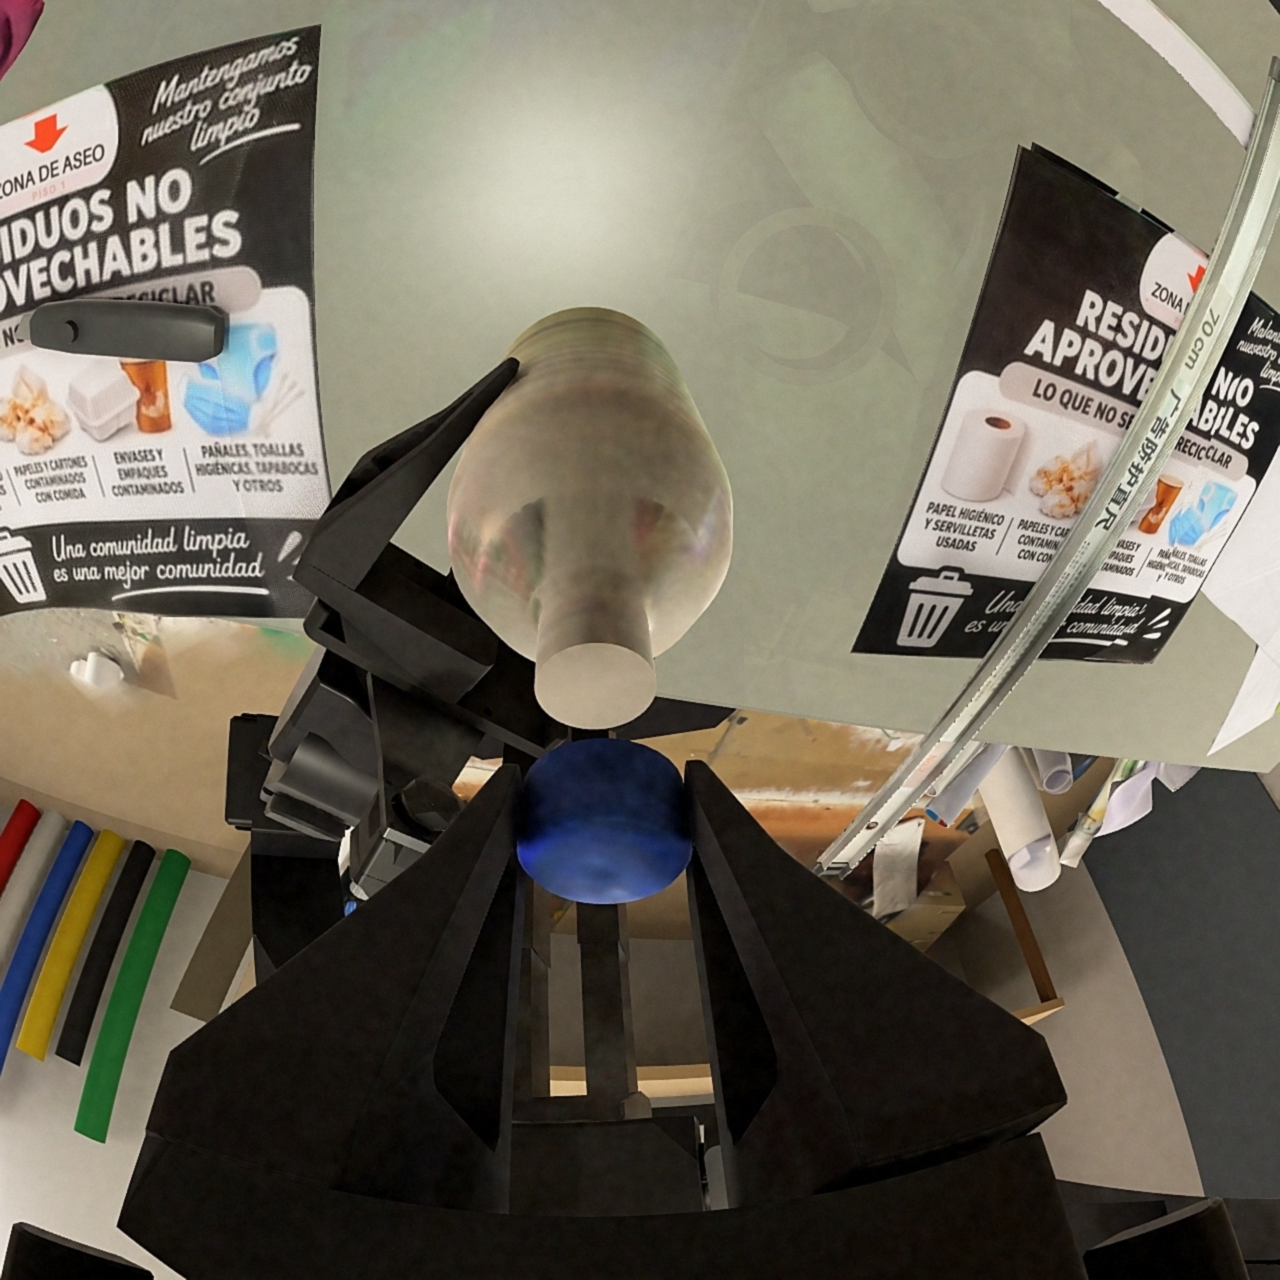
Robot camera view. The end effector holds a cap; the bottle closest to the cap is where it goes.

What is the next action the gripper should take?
Tilt the cap's tail end 5° away from the camera, pivoting on its leading end. Move the cap 3 mm toward the camera. Then guide it straight on.
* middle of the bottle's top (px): (595, 689)
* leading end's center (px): (603, 794)
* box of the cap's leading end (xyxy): [523, 737, 683, 840]
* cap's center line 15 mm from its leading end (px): (604, 865)
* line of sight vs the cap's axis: 50°
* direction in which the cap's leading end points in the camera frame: [-0.05, -0.59, 0.81]
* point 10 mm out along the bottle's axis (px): (597, 727)
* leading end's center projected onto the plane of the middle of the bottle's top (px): (599, 699)
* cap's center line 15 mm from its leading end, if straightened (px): (607, 868)
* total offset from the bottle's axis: 3 mm
